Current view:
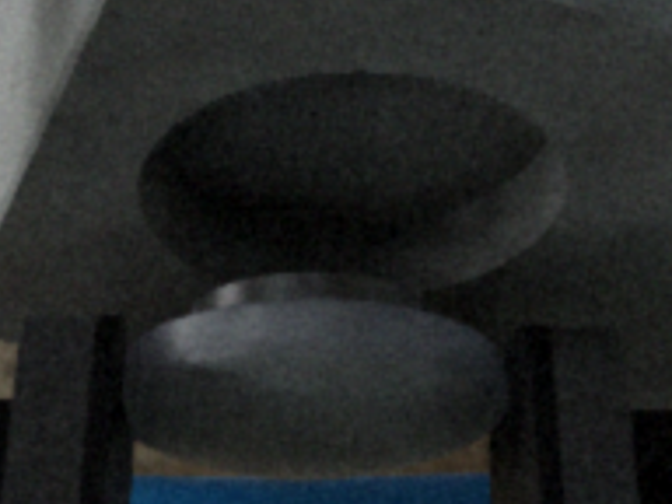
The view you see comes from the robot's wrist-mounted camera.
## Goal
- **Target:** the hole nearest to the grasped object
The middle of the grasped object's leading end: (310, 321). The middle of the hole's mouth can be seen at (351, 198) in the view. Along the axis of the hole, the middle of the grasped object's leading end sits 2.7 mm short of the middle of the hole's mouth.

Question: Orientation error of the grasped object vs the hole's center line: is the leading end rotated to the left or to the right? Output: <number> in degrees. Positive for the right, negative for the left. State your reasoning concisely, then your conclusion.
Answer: Leading end at (310, 321)
10 mm back along its center line: (311, 446)
If it were straight, that would be at (311, 440)
The difference has a component of 1.1 px to the left
At about 13.43 px/mm, that's 1.1 / 13.43 = 0.1 mm
Its tail end leans asin(0.1 / 10) = 1° that way, so its leading end points to the right
=> 1
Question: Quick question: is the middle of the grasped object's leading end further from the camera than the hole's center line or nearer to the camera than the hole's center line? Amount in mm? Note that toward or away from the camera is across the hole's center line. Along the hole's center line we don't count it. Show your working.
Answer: Leading end at (310, 321), hole at (351, 198)
Gap along the axis ≈ 2.7 mm
Pushed straight in, it lands at (310, 291)
Its miss has a component of 91.5 px further from the camera
Scale that way ≈ 6.75 px/mm
Offset = 91.5 / 6.75 = 13.6 mm
=> 13.6 mm further
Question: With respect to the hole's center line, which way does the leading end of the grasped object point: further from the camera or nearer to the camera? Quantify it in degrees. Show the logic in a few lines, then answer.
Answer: If it were straight, the grasped object would be seen about 62° from end-on
It's seen about 68° from end-on
Its tail end leans 68 - 62 = 6° further from the camera, so its leading end points nearer to the camera
=> 6° nearer
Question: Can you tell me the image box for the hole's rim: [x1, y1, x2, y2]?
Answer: [137, 72, 565, 300]
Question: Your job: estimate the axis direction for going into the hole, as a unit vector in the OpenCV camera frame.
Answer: [-0.03, -0.84, 0.55]
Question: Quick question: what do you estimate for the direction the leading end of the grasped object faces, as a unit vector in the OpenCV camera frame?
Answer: [-0.02, -0.89, 0.46]
